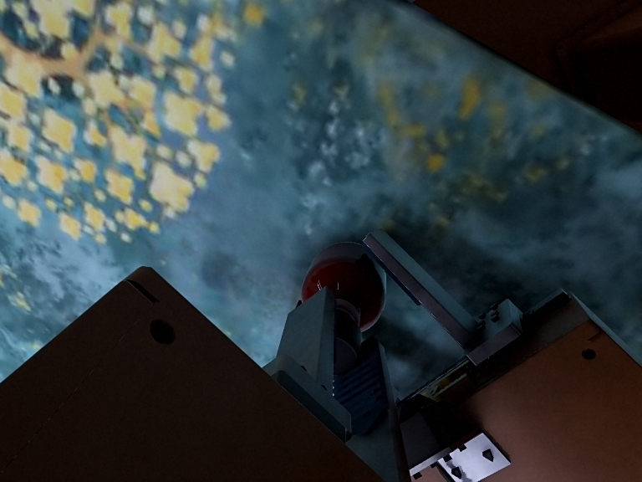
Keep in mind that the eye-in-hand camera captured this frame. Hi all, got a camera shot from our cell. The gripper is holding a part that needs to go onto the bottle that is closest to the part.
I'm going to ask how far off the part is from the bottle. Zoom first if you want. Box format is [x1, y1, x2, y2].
[280, 280, 380, 380]
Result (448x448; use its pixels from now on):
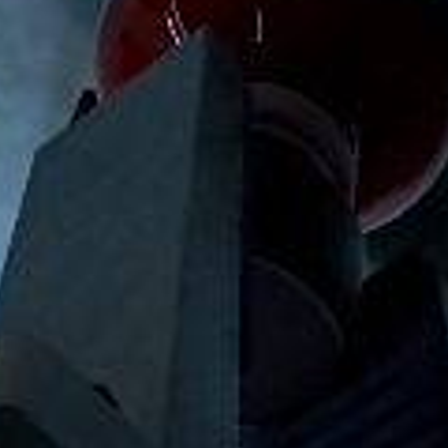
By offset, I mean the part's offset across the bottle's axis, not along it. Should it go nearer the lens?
Yes
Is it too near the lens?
No
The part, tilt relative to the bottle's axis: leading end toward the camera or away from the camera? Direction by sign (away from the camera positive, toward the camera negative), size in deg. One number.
-6
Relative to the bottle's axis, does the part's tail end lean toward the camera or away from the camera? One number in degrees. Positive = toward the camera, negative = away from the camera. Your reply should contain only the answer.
-6
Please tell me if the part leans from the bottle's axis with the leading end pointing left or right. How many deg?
left, 2°
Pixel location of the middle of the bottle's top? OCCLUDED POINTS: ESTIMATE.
(249, 199)
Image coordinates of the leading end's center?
(239, 239)
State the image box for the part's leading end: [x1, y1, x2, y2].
[118, 138, 364, 332]
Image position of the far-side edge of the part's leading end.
(218, 328)
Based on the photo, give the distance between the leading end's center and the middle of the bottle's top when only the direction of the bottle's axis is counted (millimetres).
4.3 mm
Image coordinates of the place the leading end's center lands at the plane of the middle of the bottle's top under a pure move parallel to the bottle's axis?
(245, 214)
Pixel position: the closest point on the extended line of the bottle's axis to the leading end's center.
(244, 223)
